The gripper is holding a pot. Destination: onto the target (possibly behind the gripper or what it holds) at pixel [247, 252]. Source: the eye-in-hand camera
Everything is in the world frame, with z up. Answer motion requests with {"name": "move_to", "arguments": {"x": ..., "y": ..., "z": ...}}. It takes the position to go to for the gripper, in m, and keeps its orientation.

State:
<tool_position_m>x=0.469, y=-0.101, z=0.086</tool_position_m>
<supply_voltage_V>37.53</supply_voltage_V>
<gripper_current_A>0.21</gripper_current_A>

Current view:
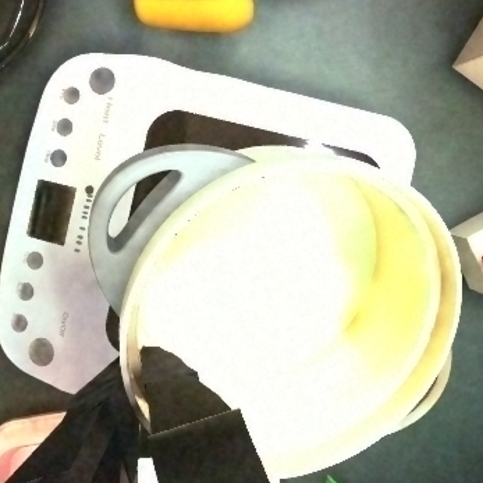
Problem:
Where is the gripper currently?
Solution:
x=0.469, y=-0.101, z=0.086
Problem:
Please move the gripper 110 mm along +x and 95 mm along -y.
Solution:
{"name": "move_to", "arguments": {"x": 0.579, "y": -0.196, "z": 0.086}}
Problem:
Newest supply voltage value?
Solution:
37.53 V
